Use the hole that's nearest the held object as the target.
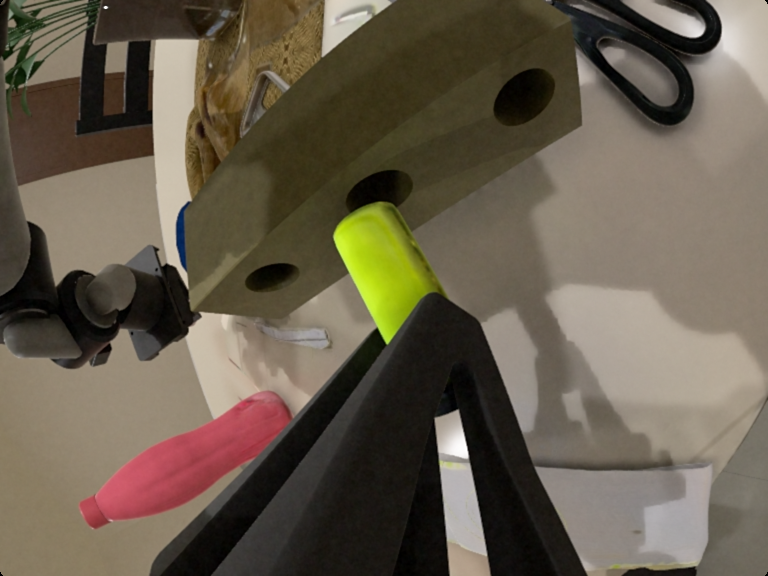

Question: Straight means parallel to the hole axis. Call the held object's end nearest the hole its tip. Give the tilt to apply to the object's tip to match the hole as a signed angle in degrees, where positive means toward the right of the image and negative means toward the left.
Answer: +6°
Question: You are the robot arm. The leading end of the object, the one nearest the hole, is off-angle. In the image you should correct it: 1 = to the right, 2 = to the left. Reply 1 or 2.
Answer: 1
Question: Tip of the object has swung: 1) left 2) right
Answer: 1
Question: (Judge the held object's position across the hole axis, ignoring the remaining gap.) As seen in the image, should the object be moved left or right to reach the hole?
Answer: Right
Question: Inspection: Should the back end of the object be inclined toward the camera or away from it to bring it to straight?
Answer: The back end should be inclined 10° toward the camera.
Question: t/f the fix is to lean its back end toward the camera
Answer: true
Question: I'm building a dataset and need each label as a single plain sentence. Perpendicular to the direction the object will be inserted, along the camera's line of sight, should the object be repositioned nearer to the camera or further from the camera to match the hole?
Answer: It should be repositioned further from the camera.
